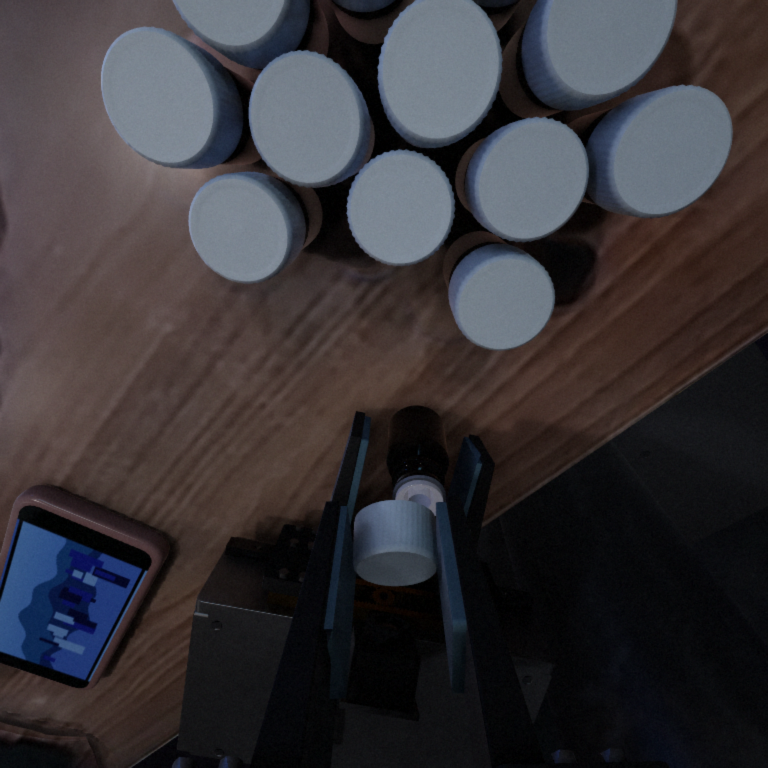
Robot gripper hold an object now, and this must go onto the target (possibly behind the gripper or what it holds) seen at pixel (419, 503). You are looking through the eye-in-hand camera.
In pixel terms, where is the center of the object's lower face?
(395, 521)
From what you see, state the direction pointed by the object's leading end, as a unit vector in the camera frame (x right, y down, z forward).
[0.00, -0.68, 0.73]
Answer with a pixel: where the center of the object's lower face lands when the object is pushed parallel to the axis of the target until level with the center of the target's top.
(395, 502)
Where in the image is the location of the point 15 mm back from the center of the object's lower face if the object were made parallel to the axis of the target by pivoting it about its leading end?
(394, 559)
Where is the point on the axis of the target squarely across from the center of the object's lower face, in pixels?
(420, 522)
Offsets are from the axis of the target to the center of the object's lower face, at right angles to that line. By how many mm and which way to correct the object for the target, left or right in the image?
8 mm right
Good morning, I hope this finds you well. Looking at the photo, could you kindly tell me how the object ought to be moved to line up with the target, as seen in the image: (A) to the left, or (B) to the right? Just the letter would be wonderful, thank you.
B
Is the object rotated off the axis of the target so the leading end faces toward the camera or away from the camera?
toward
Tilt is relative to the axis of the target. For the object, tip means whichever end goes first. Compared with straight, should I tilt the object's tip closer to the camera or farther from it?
Farther from the camera.
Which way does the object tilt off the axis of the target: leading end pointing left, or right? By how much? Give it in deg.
left, 2.1°
